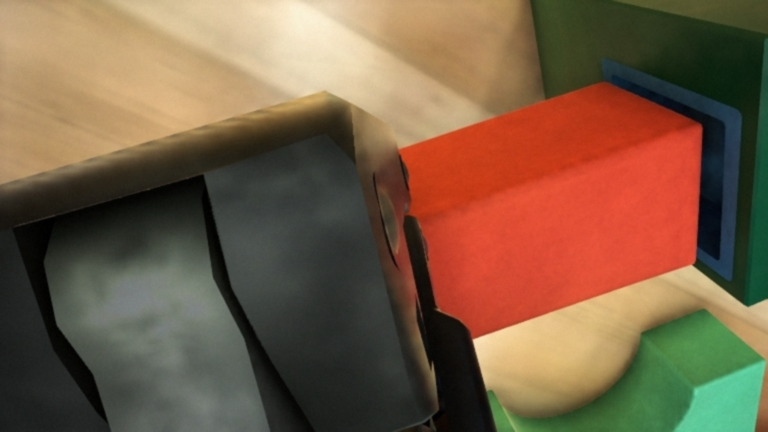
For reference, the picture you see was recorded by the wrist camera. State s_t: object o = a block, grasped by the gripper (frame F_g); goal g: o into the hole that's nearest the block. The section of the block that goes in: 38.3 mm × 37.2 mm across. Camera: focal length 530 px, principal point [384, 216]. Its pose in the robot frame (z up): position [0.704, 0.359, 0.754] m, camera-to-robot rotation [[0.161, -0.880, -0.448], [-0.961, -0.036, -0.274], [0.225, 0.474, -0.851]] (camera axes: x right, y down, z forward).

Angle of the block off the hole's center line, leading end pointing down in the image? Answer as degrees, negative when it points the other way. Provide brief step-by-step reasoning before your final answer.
Leading end at [650, 166]
50 mm back along its center line: [463, 227]
If it were straight, that would be at [468, 240]
The difference has a component of 14.0 px up in the image
At about 4.0 px/mm, that's 14.0 / 4.0 = 3.5 mm
Its rear end leans asin(3.5 / 50) = 4° that way, so its leading end points down in the image
So: 4

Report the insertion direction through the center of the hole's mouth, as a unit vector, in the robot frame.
[0.46, -0.89, 0.00]

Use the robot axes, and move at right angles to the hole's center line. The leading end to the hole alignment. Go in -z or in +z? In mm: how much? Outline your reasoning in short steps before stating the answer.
Move down in the image ≈ 0.5 mm, along [-0.70, -0.37, 0.61]
Move away from the camera ≈ -0.1 mm, along [-0.54, -0.28, -0.79]
z: 0.5 × 0.61 + -0.1 × -0.79 = 0.4 mm
So: 0.4 mm +z

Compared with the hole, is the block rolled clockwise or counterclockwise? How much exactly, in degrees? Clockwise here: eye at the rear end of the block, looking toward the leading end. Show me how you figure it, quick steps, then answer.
Across its leading end, its midline runs from [649, 97] to [650, 227]
Matched to the hole, that would run from [651, 98] to [649, 225]
So it's rolled about 2° counterclockwise
So: 2° counterclockwise

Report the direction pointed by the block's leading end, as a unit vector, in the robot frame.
[0.41, -0.91, 0.04]

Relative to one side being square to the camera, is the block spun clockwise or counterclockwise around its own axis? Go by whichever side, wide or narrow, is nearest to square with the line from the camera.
Clockwise

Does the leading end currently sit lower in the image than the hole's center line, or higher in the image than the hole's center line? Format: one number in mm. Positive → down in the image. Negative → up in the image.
-0.5

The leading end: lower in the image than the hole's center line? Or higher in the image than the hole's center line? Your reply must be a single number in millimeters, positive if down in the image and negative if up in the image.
-0.5

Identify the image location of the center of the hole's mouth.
[662, 163]

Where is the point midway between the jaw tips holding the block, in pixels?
[372, 228]

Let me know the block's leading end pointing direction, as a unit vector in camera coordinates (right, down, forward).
[0.95, -0.31, 0.03]

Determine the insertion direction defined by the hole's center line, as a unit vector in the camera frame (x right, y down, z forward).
[0.93, -0.37, 0.04]

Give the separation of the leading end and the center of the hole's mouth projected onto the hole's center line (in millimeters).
3.3

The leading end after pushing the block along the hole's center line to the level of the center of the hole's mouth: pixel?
[661, 162]
